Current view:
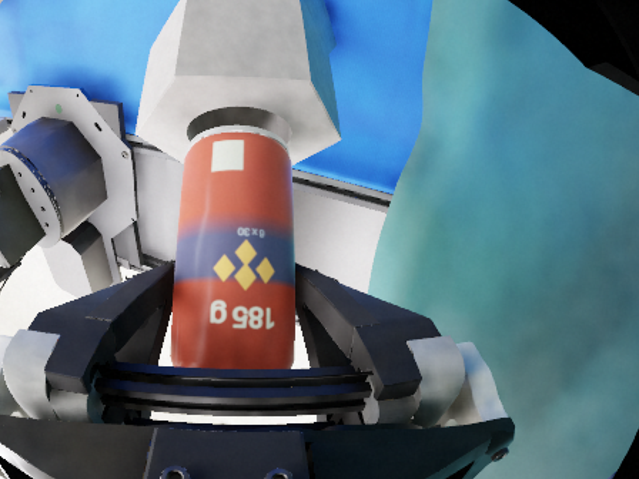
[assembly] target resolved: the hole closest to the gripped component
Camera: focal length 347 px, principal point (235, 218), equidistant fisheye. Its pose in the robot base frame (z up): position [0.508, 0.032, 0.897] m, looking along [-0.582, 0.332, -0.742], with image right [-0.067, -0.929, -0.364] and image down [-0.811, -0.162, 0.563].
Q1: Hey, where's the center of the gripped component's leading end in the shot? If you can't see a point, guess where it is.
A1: (238, 153)
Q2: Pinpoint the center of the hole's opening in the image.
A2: (239, 135)
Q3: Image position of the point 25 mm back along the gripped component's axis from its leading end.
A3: (236, 199)
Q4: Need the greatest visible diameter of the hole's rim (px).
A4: 105 px
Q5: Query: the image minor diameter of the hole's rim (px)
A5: 51 px
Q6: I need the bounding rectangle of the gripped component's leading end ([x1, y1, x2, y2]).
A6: [187, 125, 288, 176]
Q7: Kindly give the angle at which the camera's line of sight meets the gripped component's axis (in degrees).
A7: 59.9°
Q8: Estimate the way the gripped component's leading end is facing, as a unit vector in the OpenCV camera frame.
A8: [0.03, -0.94, 0.33]
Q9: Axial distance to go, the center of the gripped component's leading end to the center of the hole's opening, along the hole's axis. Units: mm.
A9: 10.5 mm
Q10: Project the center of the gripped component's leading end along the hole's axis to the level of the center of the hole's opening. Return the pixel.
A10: (238, 135)
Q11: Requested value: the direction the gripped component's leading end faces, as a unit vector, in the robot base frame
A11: [0.57, 0.24, -0.79]
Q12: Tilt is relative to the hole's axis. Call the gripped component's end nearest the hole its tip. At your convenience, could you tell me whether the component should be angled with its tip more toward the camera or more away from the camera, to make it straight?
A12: Toward
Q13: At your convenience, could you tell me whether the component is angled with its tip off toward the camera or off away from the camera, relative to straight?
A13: Away
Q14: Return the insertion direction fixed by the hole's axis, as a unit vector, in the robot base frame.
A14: [0.62, 0.23, -0.75]
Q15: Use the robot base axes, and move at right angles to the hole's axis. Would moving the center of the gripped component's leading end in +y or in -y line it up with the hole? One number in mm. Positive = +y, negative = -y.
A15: -0.3
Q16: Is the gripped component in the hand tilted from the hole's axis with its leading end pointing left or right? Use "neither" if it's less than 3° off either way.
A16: neither
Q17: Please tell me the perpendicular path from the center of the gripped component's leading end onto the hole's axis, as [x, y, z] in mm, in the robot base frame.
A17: [0.2, -0.3, 0.0]
